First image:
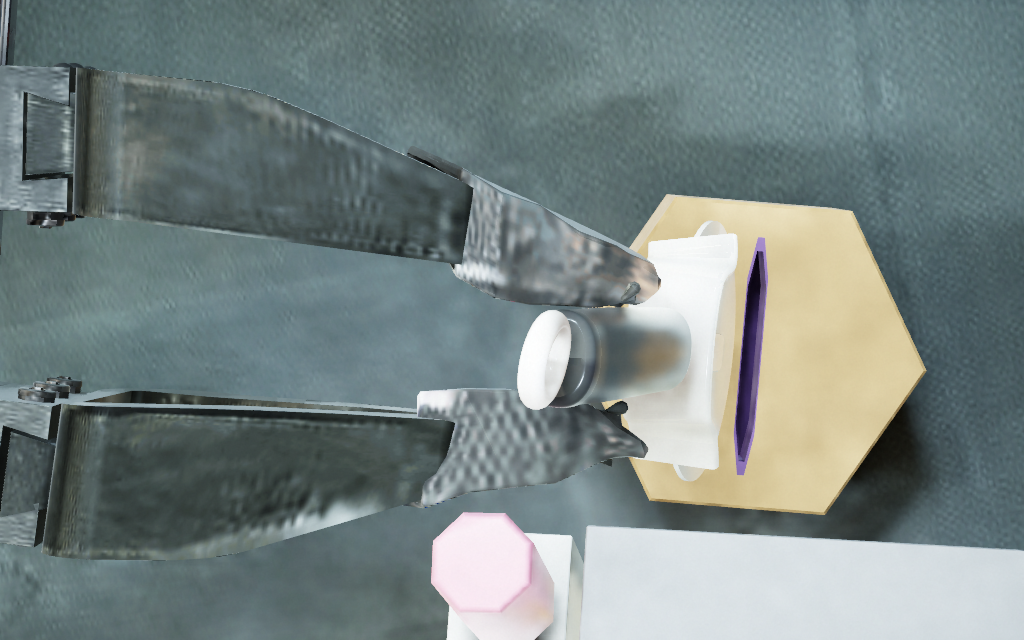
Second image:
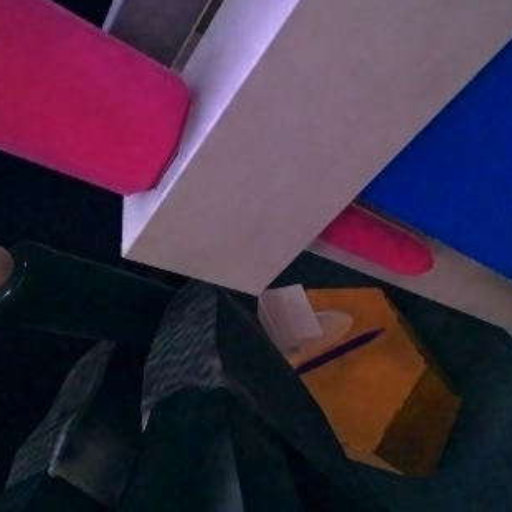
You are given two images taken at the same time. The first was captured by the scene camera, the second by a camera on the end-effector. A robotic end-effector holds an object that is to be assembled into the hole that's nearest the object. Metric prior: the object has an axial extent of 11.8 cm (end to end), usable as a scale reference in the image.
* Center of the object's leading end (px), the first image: (731, 347)
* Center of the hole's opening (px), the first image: (750, 356)
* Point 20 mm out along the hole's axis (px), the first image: (761, 365)
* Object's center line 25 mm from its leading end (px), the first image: (696, 351)
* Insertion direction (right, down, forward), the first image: [0.00, -0.06, 1.00]
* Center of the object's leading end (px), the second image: (314, 353)
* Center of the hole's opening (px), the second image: (333, 354)
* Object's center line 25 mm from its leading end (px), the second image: (280, 345)
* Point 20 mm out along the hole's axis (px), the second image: (306, 330)
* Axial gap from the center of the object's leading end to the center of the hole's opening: 14 mm
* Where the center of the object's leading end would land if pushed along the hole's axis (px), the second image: (333, 369)
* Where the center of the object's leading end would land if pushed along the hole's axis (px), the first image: (724, 341)
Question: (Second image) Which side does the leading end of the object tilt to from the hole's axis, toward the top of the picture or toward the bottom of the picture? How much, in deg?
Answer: Up, 9°
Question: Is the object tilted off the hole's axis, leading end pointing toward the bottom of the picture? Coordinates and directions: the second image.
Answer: No
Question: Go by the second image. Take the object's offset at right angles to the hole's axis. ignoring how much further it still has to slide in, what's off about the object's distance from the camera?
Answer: it's too close
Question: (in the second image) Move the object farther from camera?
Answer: Yes
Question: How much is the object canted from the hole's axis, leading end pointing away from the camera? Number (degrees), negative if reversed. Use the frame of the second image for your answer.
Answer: 15
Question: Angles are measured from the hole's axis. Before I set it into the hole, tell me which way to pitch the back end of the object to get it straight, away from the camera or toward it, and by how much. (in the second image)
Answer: Away from the camera by 15°
